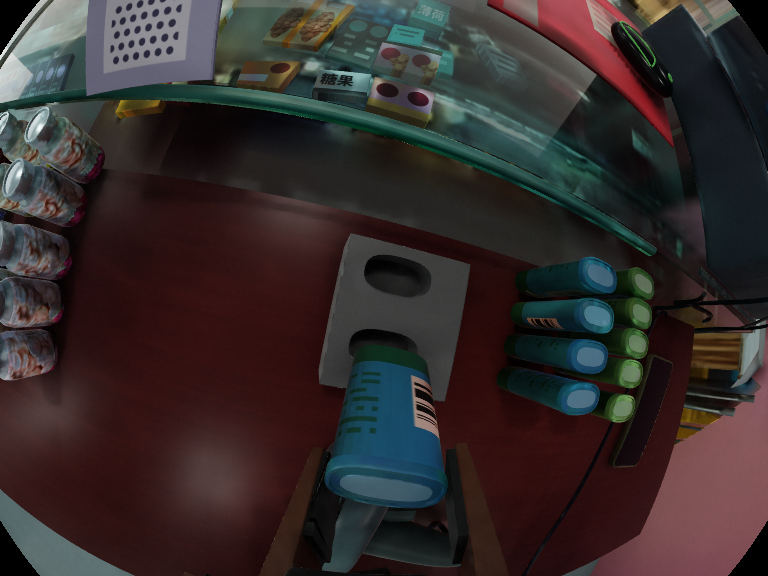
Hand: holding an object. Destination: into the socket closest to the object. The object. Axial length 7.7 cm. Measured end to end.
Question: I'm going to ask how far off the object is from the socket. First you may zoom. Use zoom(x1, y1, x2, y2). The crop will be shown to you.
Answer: zoom(300, 260, 540, 500)
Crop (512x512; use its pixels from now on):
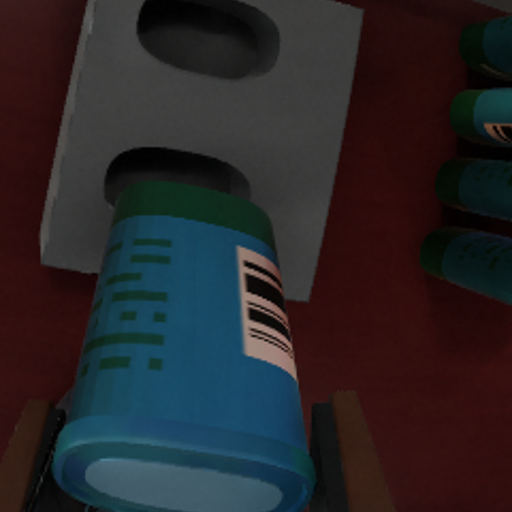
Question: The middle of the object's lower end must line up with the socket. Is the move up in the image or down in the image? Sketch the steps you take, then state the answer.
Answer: Leading end at (193, 224), socket at (179, 192)
Gap along the axis ≈ 14.9 mm
Pushed straight in, it lands at (179, 214)
Its miss has a component of 22.0 px down in the image
Scale that way ≈ 3.72 px/mm
Offset = 22.0 / 3.72 = 5.9 mm
So: Up
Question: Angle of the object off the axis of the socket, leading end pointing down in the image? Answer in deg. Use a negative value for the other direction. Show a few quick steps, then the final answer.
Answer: Leading end at (193, 224)
50 mm back along its center line: (188, 370)
If it were straight, that would be at (262, 274)
The difference has a component of 99.6 px down in the image
At about 5.28 px/mm, that's 99.6 / 5.28 = 18.9 mm
Its back end leans asin(18.9 / 50) = 22° that way, so its leading end points up in the image
So: -22
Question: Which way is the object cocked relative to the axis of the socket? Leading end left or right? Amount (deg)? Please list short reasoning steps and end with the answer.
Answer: Leading end at (193, 224)
50 mm back along its center line: (188, 370)
If it were straight, that would be at (262, 274)
The difference has a component of 64.5 px left
At about 5.52 px/mm, that's 64.5 / 5.52 = 11.7 mm
Its back end leans asin(11.7 / 50) = 14° that way, so its leading end points right
So: 14 deg right
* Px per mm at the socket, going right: 3.7
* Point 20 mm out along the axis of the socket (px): (197, 203)
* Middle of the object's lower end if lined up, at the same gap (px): (192, 200)
